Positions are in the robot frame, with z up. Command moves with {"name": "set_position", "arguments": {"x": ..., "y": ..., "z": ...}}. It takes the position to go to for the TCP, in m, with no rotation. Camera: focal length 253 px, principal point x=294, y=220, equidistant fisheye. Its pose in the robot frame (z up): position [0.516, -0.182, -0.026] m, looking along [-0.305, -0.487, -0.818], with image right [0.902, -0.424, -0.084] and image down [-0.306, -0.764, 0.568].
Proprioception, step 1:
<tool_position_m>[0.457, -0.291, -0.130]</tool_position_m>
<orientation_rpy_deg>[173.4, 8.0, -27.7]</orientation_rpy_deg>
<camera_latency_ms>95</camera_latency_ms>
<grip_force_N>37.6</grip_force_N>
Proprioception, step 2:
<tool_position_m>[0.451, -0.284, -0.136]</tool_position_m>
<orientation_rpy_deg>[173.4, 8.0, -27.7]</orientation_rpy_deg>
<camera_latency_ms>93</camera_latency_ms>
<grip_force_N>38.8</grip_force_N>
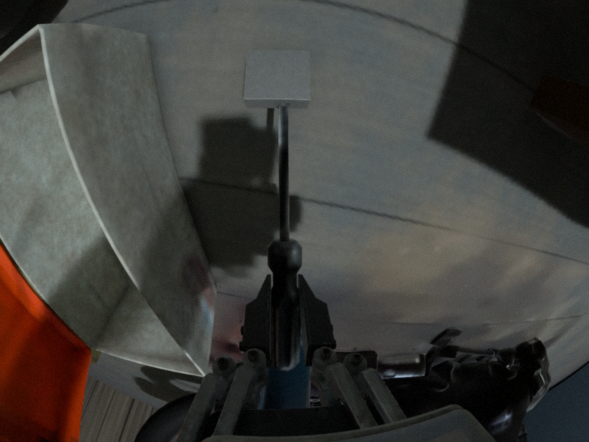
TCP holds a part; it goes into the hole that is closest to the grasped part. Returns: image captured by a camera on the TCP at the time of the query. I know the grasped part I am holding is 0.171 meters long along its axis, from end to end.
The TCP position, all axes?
[0.451, -0.284, -0.136]
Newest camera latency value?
93 ms
